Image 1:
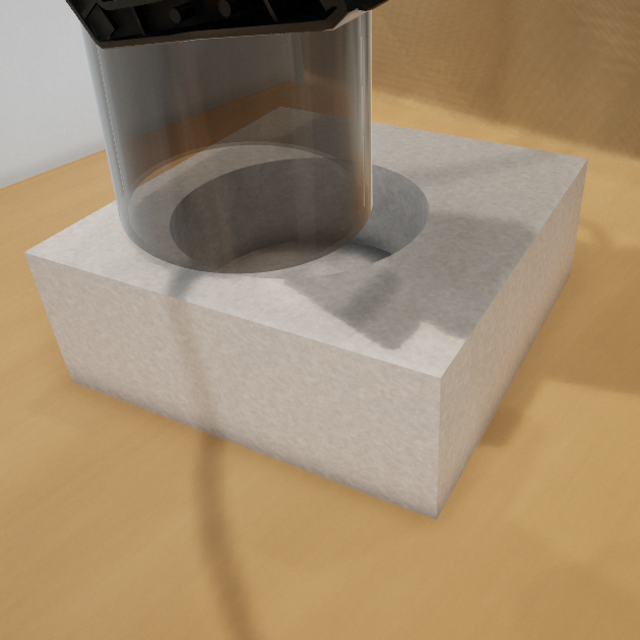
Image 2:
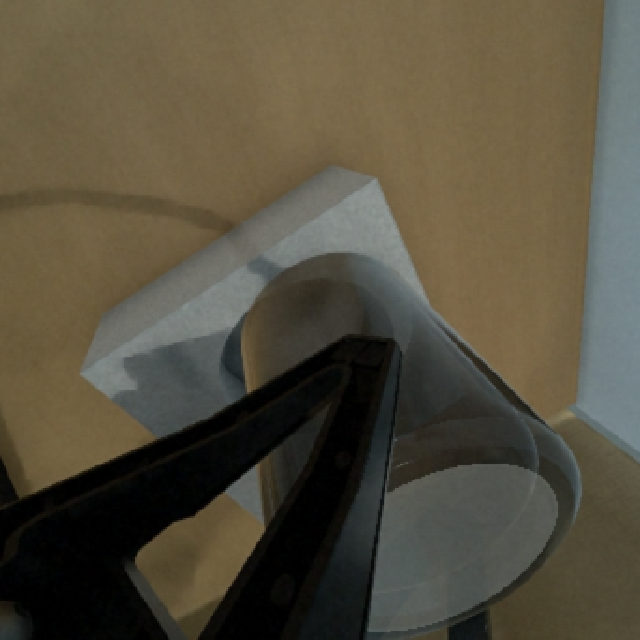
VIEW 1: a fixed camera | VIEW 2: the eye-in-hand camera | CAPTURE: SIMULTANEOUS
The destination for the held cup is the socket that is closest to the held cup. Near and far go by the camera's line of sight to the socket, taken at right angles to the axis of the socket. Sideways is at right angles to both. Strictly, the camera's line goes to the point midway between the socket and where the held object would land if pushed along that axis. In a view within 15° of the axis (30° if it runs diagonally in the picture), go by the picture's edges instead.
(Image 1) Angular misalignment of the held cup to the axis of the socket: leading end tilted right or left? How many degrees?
Left, 3°
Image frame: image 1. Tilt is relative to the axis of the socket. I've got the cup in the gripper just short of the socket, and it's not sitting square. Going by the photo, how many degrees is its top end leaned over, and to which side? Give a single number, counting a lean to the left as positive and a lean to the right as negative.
-3°
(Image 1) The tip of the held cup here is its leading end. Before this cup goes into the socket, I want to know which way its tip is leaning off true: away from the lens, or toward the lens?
Away from the lens
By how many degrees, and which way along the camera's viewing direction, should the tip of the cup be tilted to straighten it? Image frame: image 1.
5° toward the camera
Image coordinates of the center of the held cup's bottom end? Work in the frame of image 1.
(249, 199)
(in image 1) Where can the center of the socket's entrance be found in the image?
(301, 209)
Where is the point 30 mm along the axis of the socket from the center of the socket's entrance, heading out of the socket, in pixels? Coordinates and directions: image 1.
(290, 110)
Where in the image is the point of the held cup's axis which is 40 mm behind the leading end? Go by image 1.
(235, 64)
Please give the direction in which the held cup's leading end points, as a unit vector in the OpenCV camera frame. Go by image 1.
[-0.05, 0.75, 0.66]
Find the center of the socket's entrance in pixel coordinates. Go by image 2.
(312, 363)
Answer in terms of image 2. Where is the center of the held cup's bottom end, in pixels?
(332, 339)
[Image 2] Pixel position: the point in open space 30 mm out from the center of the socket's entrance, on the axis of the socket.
(338, 410)
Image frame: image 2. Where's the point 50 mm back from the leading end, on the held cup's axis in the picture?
(377, 430)
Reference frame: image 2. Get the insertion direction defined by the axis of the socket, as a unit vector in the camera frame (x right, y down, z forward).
[-0.29, -0.41, 0.86]
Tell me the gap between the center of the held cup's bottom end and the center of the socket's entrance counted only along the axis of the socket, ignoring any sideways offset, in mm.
4.3 mm
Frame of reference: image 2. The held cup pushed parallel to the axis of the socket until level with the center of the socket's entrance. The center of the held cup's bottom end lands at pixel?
(329, 334)
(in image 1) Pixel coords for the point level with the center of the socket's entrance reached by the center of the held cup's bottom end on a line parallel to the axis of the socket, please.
(251, 212)
